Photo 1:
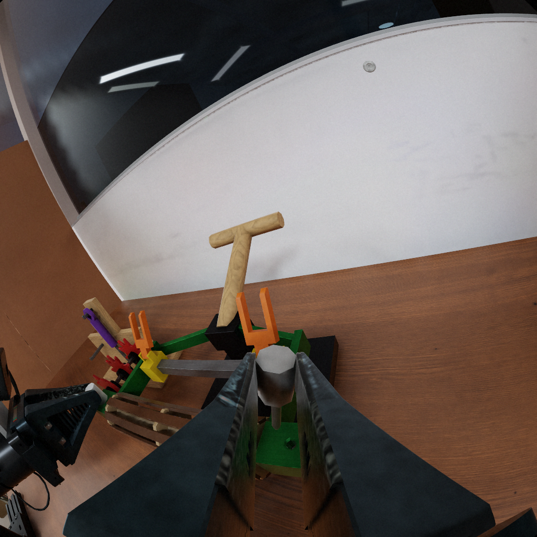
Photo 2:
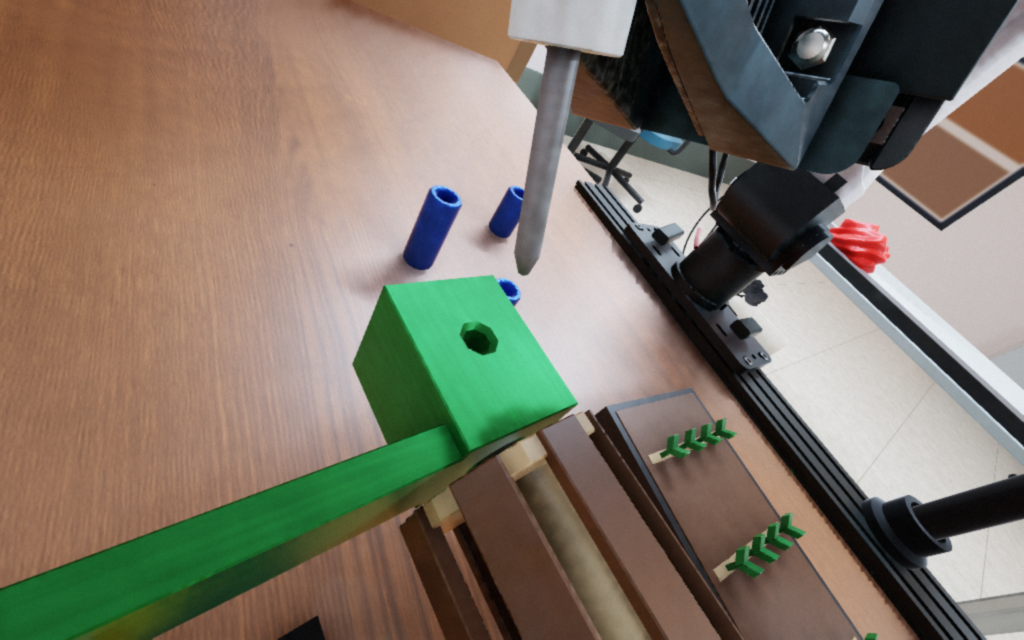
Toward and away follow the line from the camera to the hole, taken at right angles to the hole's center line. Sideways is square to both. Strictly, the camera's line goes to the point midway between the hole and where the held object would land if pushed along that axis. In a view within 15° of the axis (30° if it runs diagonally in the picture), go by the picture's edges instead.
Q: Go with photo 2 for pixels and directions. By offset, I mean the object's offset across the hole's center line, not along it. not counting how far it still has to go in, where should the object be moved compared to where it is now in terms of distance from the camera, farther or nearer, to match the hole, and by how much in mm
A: farther, 1.6 mm

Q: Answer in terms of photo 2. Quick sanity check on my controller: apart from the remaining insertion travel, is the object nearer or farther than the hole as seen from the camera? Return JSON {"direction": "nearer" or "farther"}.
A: {"direction": "nearer"}

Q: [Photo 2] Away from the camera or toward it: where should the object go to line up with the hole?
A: Away from it

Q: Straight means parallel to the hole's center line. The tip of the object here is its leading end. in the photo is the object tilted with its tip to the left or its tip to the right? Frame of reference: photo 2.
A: right

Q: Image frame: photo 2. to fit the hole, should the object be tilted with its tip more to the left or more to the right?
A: left

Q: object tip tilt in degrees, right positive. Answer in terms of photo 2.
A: 22

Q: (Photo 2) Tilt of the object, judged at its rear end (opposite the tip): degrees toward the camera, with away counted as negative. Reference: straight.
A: -5°

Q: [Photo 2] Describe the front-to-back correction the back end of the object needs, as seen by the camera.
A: Leaning toward the camera
